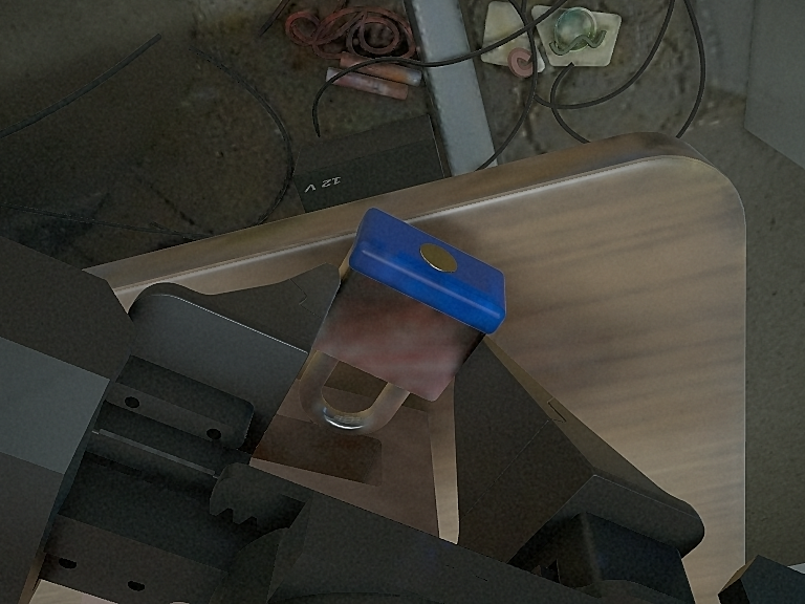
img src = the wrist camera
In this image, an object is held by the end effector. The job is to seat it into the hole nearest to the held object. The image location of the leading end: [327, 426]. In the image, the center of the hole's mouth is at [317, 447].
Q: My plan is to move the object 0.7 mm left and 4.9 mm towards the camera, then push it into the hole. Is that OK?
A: Not yet. Tilt the object's tail end 8.9 degrees left and 5.2 degrees away from the camera, pivoting on its leading end. Twist it 5.0 degrees counterclockwise, as seen from its tail end. Then make that move, and guide it straight in.
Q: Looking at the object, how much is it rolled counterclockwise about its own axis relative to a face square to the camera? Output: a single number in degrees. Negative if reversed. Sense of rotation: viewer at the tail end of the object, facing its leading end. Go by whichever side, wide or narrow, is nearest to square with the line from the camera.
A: 13.8
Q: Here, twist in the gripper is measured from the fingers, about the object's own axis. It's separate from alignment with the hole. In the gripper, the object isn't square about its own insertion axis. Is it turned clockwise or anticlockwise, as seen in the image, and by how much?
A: clockwise, 2.0°
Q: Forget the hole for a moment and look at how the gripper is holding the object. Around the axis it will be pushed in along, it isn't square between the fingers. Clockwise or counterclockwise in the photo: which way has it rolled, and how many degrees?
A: clockwise, 2.0 degrees
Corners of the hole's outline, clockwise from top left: [255, 409], [381, 439], [382, 487], [244, 456]
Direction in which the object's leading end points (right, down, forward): [-0.46, 0.71, 0.54]
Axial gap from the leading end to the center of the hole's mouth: 4.9 mm
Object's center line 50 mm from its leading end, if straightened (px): [378, 293]
